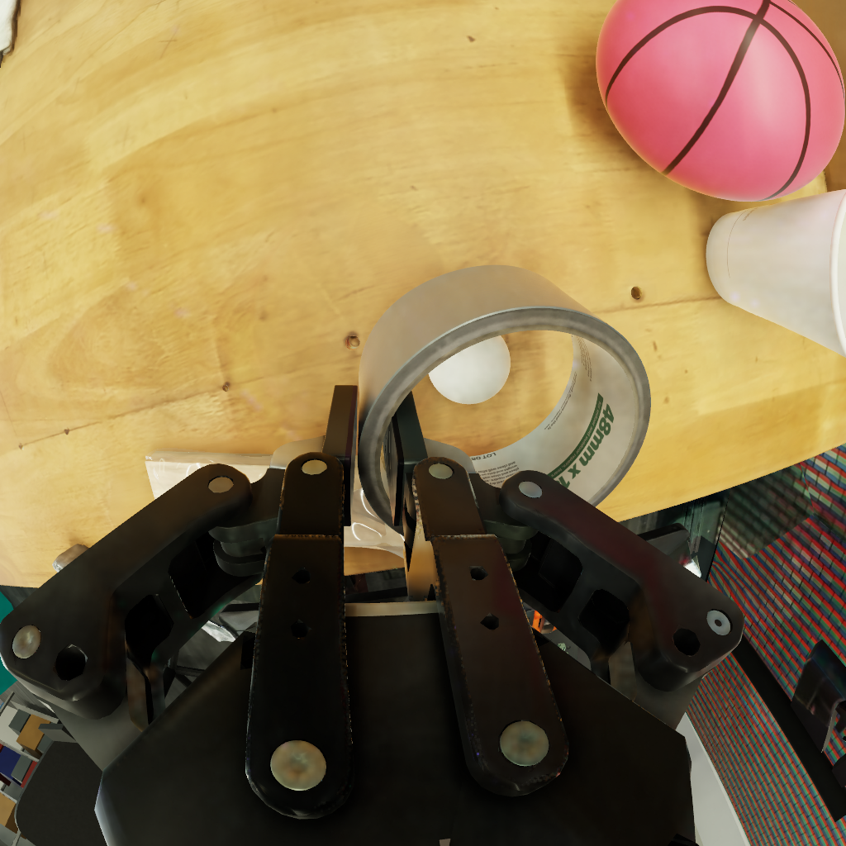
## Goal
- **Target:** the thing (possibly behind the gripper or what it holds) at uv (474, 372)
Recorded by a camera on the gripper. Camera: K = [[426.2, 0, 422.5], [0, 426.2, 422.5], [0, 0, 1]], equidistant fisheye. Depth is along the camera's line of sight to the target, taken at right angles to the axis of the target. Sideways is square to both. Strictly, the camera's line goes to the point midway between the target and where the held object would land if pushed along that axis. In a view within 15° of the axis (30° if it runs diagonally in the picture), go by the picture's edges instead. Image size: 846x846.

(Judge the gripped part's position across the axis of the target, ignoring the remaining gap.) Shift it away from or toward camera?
Away

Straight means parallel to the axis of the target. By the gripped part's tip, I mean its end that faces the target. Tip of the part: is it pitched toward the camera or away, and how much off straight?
Toward, 15°

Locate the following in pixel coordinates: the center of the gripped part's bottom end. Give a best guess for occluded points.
(479, 379)

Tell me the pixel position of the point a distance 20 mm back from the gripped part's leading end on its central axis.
(493, 406)

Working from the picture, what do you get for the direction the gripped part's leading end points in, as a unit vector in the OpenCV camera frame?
[-0.14, -0.56, 0.82]

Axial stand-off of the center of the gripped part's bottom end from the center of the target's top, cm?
2.05 cm

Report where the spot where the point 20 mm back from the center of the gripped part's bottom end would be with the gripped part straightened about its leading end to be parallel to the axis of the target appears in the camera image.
(488, 394)

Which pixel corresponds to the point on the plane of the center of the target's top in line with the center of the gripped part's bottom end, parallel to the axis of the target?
(472, 366)

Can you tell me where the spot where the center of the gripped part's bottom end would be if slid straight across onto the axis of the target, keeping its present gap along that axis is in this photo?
(482, 385)
